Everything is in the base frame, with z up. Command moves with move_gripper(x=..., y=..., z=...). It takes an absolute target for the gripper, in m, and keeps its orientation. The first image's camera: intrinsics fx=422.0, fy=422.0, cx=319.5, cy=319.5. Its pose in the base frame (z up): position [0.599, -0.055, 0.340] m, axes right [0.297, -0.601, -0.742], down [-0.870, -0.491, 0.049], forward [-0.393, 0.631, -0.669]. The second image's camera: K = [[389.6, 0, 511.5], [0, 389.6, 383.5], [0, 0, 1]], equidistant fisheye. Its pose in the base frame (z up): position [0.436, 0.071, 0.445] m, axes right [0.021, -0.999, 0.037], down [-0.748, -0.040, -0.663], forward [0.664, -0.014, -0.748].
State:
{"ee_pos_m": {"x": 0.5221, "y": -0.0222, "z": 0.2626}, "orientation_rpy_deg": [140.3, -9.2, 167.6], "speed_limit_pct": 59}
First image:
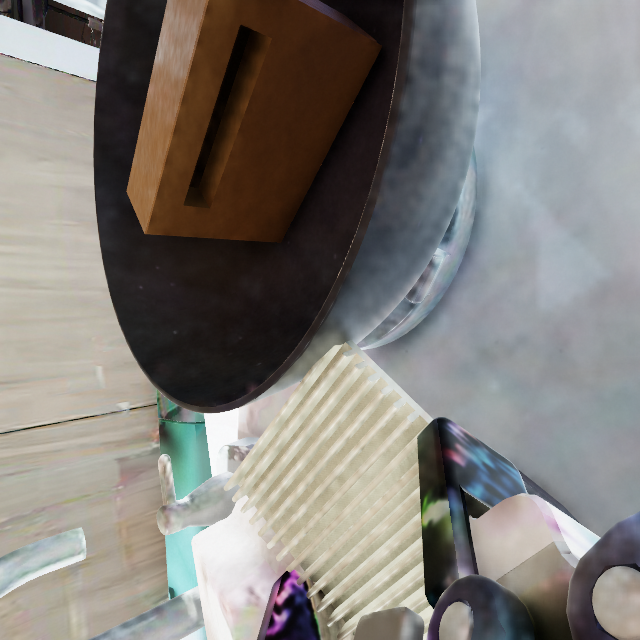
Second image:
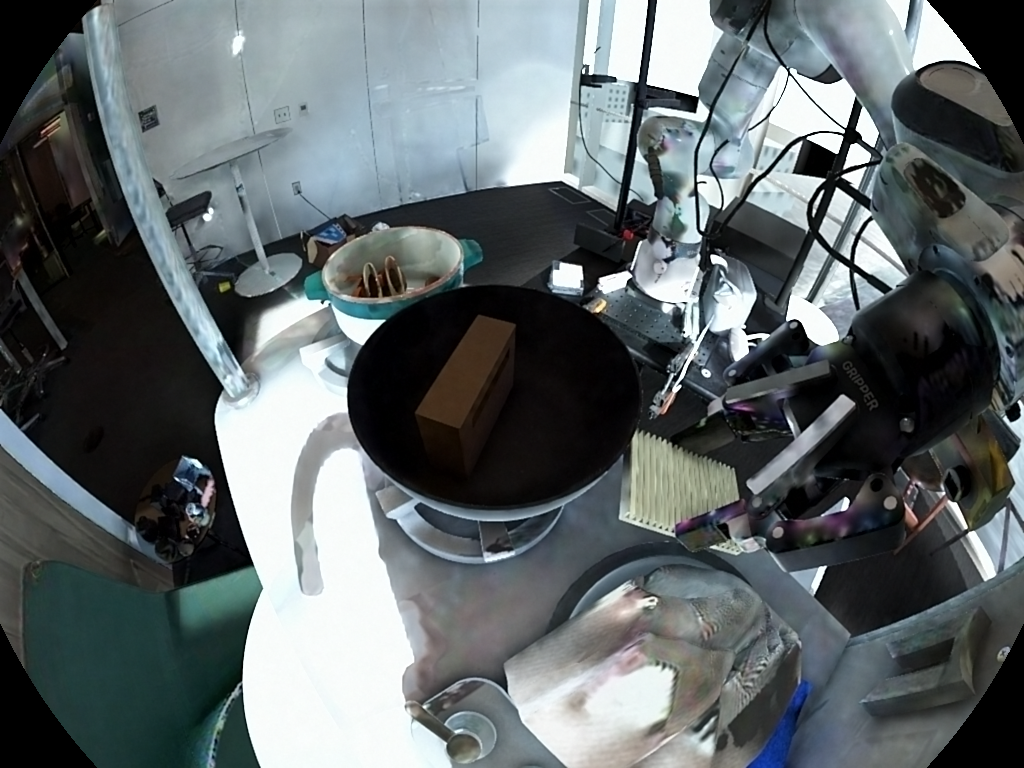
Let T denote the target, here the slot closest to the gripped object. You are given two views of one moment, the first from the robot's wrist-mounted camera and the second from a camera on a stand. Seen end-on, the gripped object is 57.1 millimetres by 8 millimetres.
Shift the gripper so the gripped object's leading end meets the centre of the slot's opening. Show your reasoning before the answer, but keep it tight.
Now at {"x": 0.5221, "y": -0.0222, "z": 0.2626}
Move by {"x": 0.0583, "y": 0.0712, "z": -0.0064}
x: 0.5221 + 0.0583 = 0.5804
y: -0.0222 + 0.0712 = 0.0490
z: 0.2626 - 0.0064 = 0.2562
=> move_gripper(x=0.5804, y=0.0490, z=0.2562)

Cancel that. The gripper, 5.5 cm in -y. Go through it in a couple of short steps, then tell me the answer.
Now at {"x": 0.5221, "y": -0.0222, "z": 0.2626}
Move by {"x": 0.0000, "y": -0.0550, "z": 0.0000}
x: 0.5221 + 0.0000 = 0.5221
y: -0.0222 - 0.0550 = -0.0772
z: 0.2626 + 0.0000 = 0.2626
=> move_gripper(x=0.5221, y=-0.0772, z=0.2626)

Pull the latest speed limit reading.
59%
